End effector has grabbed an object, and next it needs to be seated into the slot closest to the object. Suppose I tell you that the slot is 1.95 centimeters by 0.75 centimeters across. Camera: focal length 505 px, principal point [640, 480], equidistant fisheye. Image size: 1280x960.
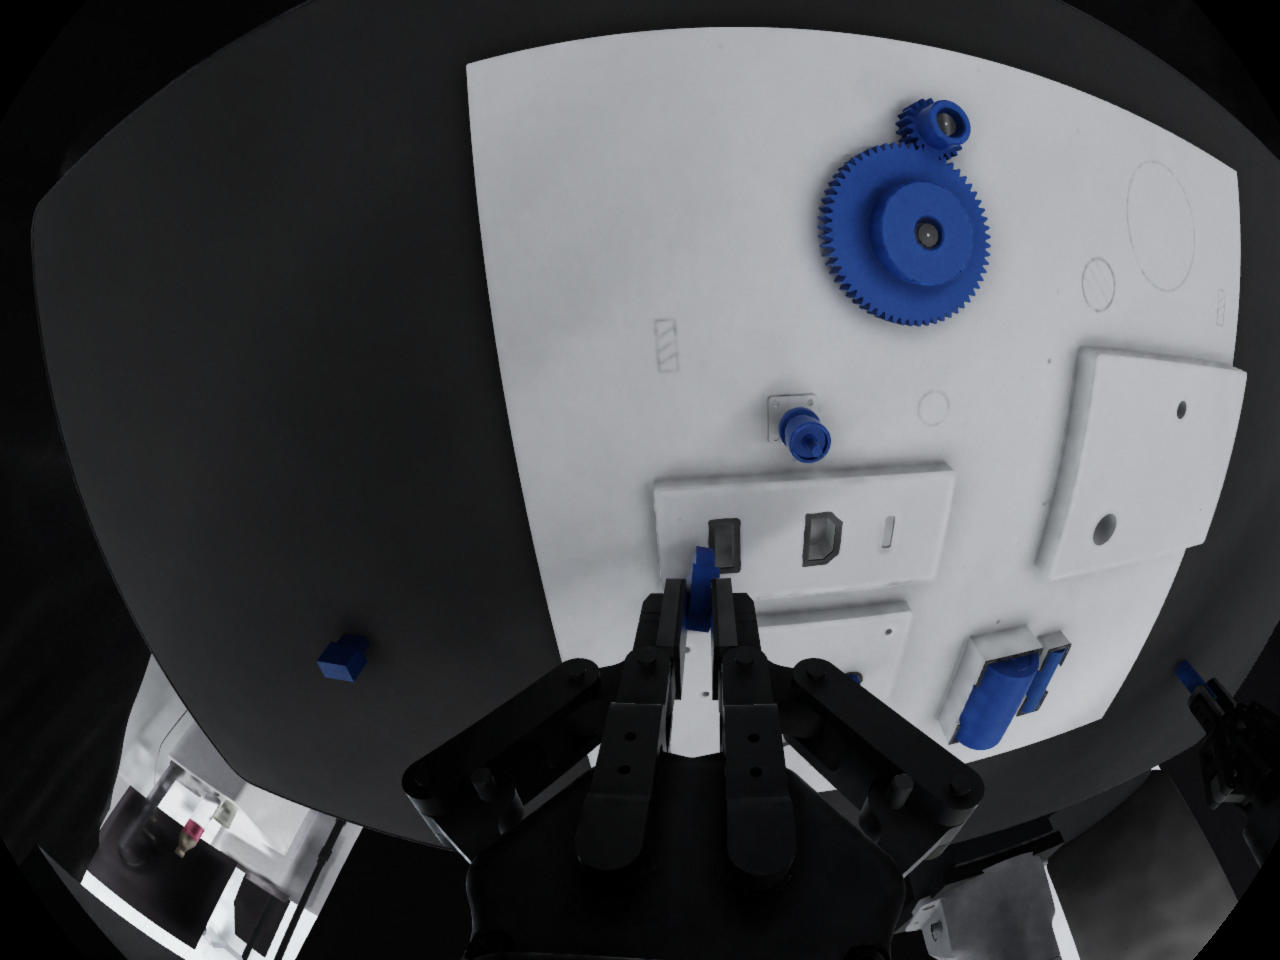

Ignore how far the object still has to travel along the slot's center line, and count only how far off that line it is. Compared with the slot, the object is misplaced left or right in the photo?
Left
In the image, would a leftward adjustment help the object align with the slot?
No
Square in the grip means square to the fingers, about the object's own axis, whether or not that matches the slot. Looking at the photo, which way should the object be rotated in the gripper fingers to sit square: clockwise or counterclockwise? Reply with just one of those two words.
counterclockwise
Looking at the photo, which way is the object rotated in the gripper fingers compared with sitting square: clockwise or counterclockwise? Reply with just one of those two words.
clockwise
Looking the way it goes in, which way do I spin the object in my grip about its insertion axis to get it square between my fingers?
Counterclockwise
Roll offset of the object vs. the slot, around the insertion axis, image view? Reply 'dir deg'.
cw 14
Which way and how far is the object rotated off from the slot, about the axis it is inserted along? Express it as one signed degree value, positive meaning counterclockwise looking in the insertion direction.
-14°
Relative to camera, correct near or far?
Near
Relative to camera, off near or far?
Far
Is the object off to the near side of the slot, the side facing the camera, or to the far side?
far
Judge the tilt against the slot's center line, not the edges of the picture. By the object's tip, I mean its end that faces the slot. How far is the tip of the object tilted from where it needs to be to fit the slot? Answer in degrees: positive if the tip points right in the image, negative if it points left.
+4°
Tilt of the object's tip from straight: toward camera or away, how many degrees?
Toward, 14°
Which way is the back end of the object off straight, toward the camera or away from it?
Away from the camera, by 14°.
